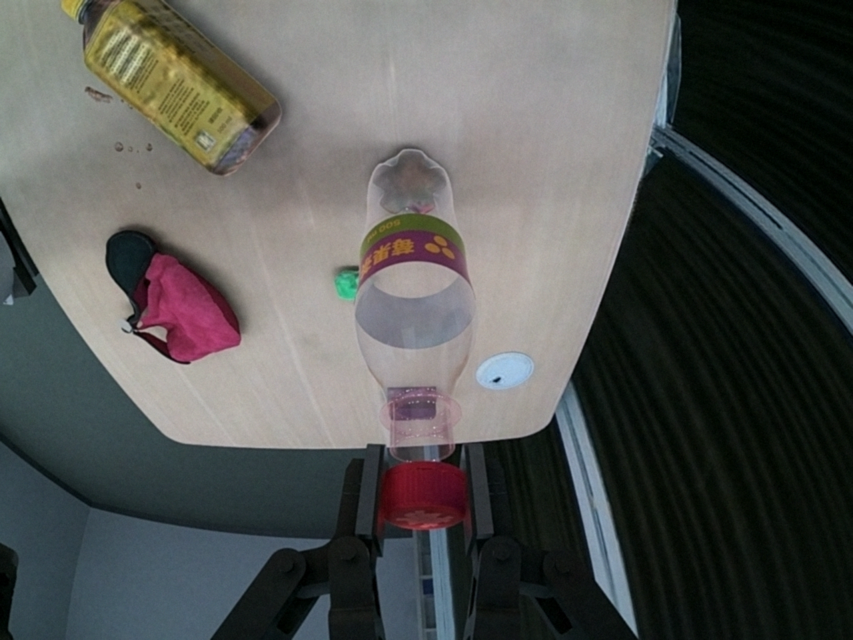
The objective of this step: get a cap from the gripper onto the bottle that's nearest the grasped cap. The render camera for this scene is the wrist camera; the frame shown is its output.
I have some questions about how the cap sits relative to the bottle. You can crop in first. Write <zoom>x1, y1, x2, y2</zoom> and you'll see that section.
<zoom>340, 410, 470, 540</zoom>
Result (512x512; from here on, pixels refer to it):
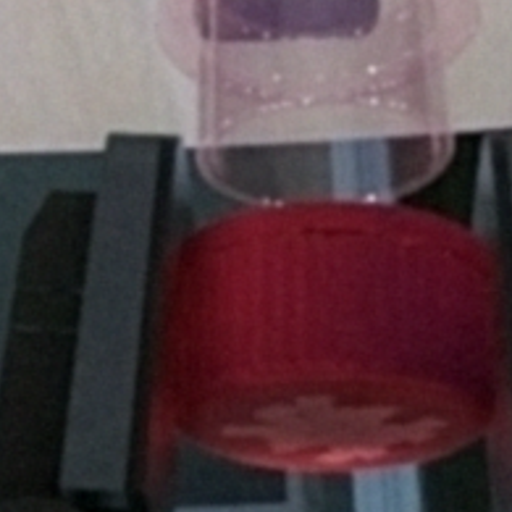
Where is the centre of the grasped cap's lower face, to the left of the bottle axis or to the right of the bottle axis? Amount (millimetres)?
0.1 mm right
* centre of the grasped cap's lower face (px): (333, 268)
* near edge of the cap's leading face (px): (329, 198)
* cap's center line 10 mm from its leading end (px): (333, 366)
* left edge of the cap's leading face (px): (175, 267)
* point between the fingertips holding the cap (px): (333, 242)
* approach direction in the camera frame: [-0.06, -0.70, 0.71]
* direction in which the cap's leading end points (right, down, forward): [0.00, -0.68, 0.73]
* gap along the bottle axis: 11.4 mm
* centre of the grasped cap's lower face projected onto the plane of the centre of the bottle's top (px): (326, 160)
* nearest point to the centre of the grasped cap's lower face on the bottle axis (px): (332, 267)
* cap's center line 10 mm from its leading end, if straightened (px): (339, 367)
